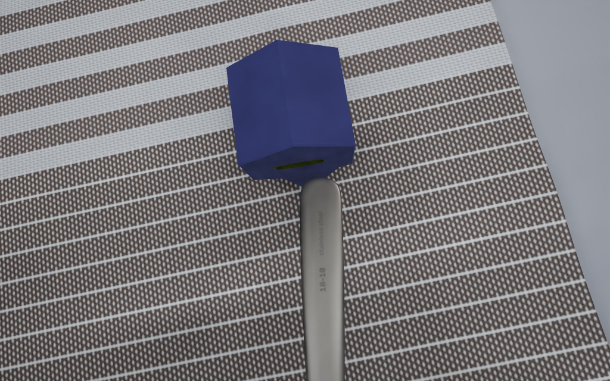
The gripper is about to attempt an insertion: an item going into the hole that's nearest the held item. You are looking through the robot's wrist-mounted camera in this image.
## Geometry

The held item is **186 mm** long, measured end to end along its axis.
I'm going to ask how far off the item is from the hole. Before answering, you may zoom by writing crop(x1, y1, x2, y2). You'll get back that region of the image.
crop(210, 70, 470, 330)
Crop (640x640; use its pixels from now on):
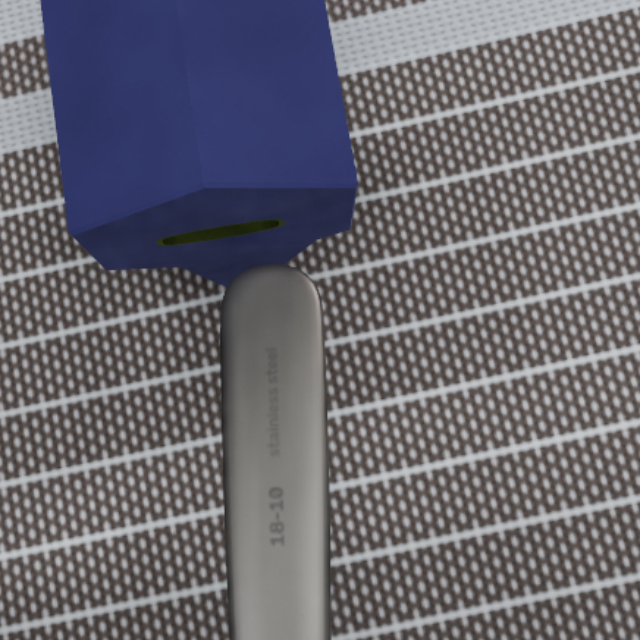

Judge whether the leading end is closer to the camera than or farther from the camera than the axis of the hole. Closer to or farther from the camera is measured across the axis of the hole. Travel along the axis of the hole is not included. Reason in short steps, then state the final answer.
Leading end at [270, 266], hole at [220, 232]
Gap along the axis ≈ 7.2 mm
Pushed straight in, it lands at [262, 213]
Its miss has a component of 12.2 px closer to the camera
Scale that way ≈ 1.92 px/mm
Offset = 12.2 / 1.92 = 6.4 mm
=> Closer

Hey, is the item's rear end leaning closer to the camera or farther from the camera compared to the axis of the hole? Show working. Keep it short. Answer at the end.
If it were straight, the item would be seen about 78° from end-on
It's seen about 63° from end-on
Its rear end leans 78 - 63 = 15° closer to the camera, so its leading end points farther from the camera
=> Closer

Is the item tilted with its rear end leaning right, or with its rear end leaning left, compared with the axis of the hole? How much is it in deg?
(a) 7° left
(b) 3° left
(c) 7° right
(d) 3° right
a

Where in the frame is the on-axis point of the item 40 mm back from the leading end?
[278, 575]

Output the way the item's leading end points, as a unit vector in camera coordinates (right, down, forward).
[-0.01, -0.90, 0.43]

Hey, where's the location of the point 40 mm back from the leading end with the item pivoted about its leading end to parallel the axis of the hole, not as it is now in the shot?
[320, 575]
